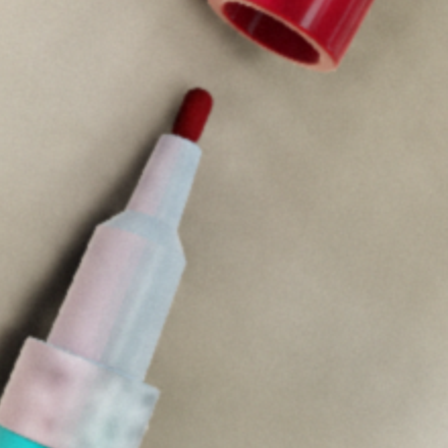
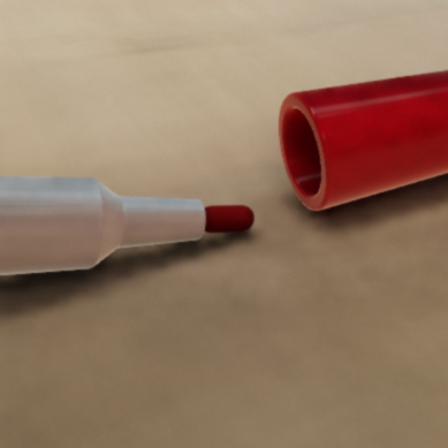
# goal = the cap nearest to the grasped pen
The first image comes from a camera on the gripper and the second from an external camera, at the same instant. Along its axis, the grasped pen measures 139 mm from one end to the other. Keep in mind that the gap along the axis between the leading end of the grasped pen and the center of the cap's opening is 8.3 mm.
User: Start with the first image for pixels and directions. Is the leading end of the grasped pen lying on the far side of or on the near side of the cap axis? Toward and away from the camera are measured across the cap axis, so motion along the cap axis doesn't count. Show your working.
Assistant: The first image: leading end at (202, 90), cap at (270, 33)
The second image: leading end at (252, 217), cap at (301, 152)
Let g be the gap along the axis, d the offset away from the first image's camera, and s the offset to the right in the first image
s ≈ -3.3 mm
In the first image it looks 9.7 mm out along the axis: 0.97 g + 0.25 d = 9.7
In the second image it looks 7.2 mm across the axis (down is positive): 0.91 d - 0.41 s = 7.2
Solving: g = 8.3 mm, d = 6.4 mm
Final answer: far side
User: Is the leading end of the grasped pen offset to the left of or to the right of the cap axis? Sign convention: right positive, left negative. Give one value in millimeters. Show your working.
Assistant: Leading end at (202, 90), cap at (270, 33)
Gap along the axis ≈ 8.3 mm
Pushed straight in, it lands at (238, 30)
Its miss has a component of 28.5 px left
Scale that way ≈ 8.65 px/mm
Offset = 28.5 / 8.65 = 3.3 mm
Final answer: -3.3
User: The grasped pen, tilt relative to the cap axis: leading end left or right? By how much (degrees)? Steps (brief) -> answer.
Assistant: Leading end at (202, 90)
30 mm back along its center line: (108, 327)
If it were straight, that would be at (72, 307)
The difference has a component of 40.8 px right
At about 8.73 px/mm, that's 40.8 / 8.73 = 4.7 mm
Its rear end leans asin(4.7 / 30) = 9° that way, so its leading end points left
Final answer: 9° left
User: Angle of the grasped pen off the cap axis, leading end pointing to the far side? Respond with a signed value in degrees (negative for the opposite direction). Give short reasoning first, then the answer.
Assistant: If it were straight, the grasped pen would be seen about 81° from end-on
It's seen about 71° from end-on
Its rear end leans 81 - 71 = 10° to the near side, so its leading end points to the far side
Final answer: 10
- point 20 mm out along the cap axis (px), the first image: (178, 186)
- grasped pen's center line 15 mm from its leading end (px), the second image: (134, 221)
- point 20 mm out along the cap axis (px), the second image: (150, 185)
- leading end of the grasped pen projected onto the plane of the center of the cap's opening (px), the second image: (311, 203)
